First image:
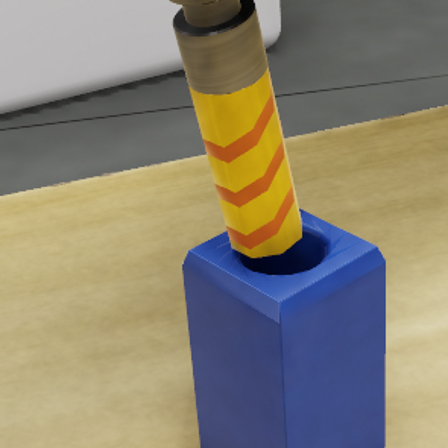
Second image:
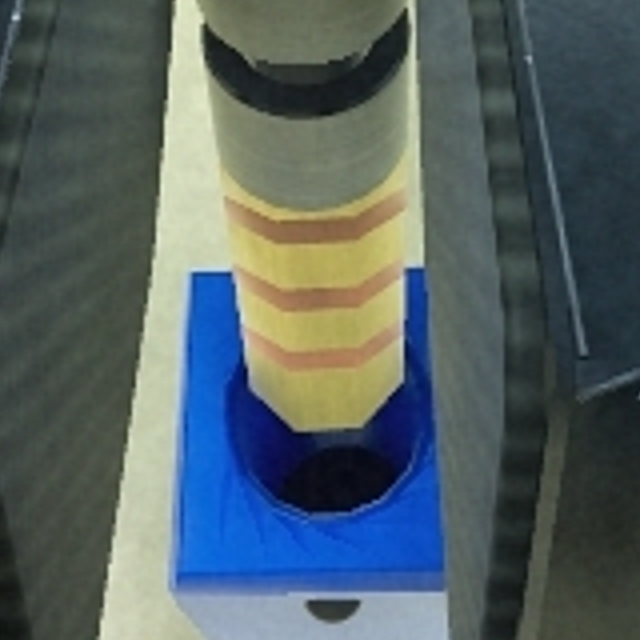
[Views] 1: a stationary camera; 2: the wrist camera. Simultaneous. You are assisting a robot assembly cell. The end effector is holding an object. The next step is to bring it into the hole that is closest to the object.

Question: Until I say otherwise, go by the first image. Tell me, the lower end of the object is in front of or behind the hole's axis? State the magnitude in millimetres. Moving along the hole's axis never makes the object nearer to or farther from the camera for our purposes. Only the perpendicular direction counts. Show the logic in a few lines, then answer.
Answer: The first image: bottom at (266, 234), hole at (281, 247)
The second image: bottom at (326, 356), hole at (328, 412)
Let g be the gap along the axis, d the offset away from the first image's camera, and s the offset to the right in the first image
s ≈ -2.3 mm
In the first image it looks 2.3 mm out along the axis: 0.84 g + 0.54 d = 2.3
In the second image it looks 3.9 mm out along the axis: 0.23 g - 0.75 d - 0.62 s = 3.9
Solving: g = 4.1 mm, d = -2.1 mm
So: In front, 2.1 mm
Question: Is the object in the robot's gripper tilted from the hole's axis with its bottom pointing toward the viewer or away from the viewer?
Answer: Away
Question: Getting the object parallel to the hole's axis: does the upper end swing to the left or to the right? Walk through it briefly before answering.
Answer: Bottom at (266, 234)
30 mm back along its center line: (229, 79)
If it were straight, that would be at (257, 64)
The difference has a component of 28.4 px to the left
At about 6.8 px/mm, that's 28.4 / 6.8 = 4.2 mm
Its upper end leans asin(4.2 / 30) = 8° that way, so its bottom points to the right
So: Right
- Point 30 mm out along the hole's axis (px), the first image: (273, 81)
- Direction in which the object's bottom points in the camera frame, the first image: [0.26, 0.76, 0.60]
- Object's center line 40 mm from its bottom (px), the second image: (306, 39)
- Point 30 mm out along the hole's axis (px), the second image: (311, 291)
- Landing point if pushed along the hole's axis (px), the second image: (328, 370)
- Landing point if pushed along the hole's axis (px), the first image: (268, 255)
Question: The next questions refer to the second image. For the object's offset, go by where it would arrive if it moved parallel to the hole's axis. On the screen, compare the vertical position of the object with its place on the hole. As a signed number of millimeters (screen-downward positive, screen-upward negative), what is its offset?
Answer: -3.1 mm
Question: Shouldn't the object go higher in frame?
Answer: No
